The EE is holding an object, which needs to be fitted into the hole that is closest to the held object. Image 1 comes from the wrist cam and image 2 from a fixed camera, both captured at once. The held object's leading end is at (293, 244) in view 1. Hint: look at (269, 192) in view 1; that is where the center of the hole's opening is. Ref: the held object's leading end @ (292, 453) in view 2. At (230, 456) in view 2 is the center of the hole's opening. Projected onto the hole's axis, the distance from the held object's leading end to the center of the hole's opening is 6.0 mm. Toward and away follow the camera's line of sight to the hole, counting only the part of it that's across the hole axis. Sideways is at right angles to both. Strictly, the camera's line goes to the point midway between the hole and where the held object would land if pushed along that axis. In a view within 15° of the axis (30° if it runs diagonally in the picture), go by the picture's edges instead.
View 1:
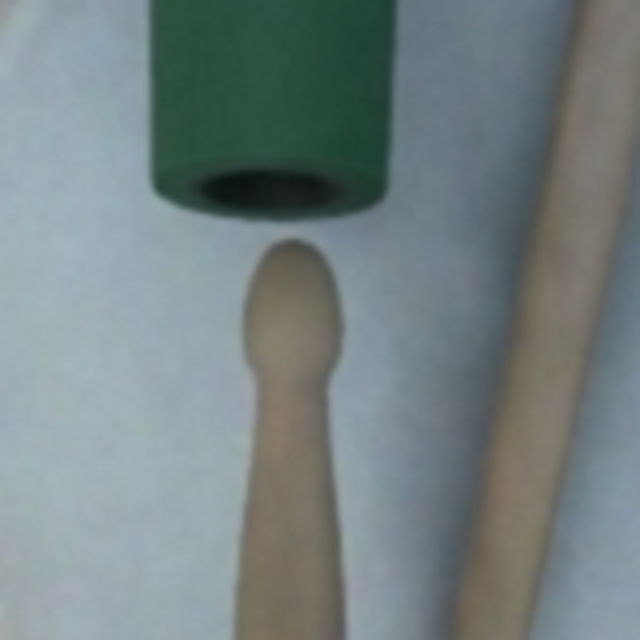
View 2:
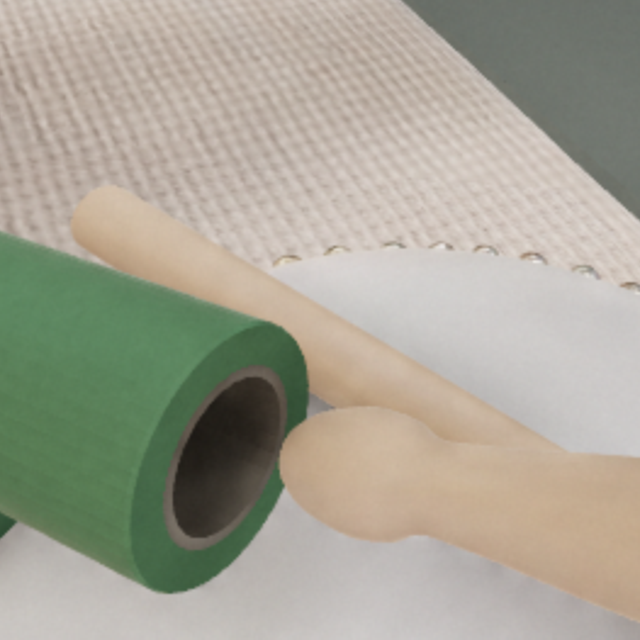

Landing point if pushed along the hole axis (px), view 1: (294, 193)
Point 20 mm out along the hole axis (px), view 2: (385, 521)
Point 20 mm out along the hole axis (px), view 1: (266, 357)
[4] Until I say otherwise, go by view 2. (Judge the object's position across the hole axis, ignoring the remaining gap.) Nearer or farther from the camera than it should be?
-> farther
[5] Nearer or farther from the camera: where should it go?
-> nearer
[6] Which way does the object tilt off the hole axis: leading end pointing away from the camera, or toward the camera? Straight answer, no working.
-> Away
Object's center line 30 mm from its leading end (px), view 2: (540, 512)
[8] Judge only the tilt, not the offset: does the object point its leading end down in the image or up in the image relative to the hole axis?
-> Down
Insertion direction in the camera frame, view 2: [-0.89, -0.22, 0.40]
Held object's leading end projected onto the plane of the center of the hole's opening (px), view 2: (248, 435)
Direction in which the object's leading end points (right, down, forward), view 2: [-0.86, -0.05, 0.50]
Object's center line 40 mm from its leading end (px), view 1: (290, 553)
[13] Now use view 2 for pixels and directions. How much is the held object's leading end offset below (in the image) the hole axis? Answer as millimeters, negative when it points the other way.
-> -3
